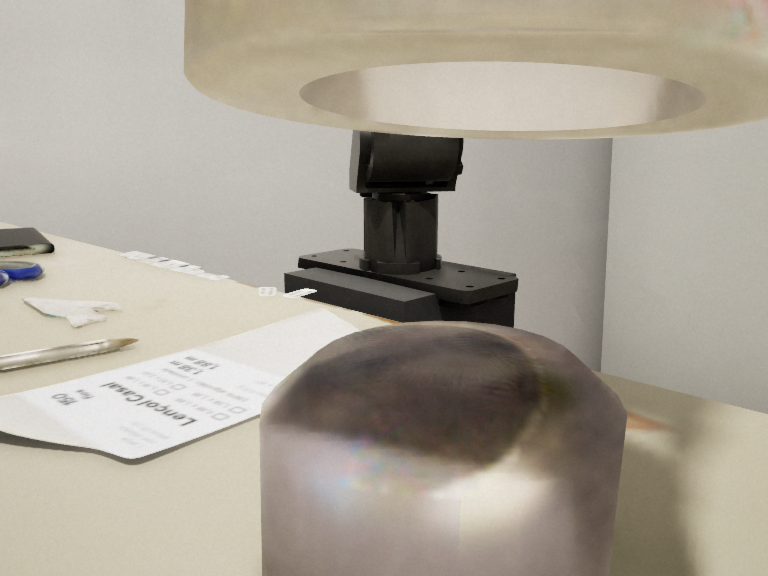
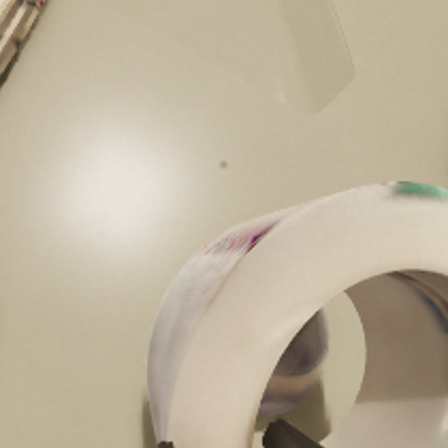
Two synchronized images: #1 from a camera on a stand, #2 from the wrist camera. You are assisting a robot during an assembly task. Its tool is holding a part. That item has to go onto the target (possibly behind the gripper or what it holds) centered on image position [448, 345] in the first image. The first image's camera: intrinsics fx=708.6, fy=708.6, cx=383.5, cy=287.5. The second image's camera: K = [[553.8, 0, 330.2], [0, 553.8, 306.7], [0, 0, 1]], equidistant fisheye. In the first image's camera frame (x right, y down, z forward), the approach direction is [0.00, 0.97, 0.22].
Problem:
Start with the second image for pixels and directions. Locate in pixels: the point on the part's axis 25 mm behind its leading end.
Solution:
(304, 376)

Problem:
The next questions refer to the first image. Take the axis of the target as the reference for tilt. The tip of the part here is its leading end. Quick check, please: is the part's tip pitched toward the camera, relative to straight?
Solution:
Yes

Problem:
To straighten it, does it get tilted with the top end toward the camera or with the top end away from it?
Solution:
Top toward

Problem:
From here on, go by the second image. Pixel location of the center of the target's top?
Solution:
(268, 341)

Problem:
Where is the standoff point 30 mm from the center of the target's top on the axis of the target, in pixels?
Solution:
(287, 343)

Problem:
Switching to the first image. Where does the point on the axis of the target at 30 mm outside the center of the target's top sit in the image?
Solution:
(452, 195)

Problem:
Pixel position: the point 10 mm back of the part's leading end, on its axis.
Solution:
(500, 52)

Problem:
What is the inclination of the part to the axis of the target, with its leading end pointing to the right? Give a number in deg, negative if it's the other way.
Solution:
-1

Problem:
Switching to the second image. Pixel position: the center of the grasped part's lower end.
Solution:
(283, 364)

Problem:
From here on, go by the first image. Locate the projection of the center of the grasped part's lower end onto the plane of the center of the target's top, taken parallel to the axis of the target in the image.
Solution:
(488, 337)

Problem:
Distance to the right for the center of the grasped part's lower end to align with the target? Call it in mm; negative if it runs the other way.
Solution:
-8.1

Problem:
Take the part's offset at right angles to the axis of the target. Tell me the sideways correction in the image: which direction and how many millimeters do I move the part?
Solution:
Left, 8.1 mm

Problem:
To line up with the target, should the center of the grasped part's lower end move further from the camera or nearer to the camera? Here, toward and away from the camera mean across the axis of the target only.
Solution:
Nearer

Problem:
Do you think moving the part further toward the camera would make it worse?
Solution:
No

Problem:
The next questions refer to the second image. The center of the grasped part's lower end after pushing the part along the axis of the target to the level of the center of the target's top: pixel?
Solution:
(255, 358)

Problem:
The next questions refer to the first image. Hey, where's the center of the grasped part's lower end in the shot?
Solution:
(497, 106)
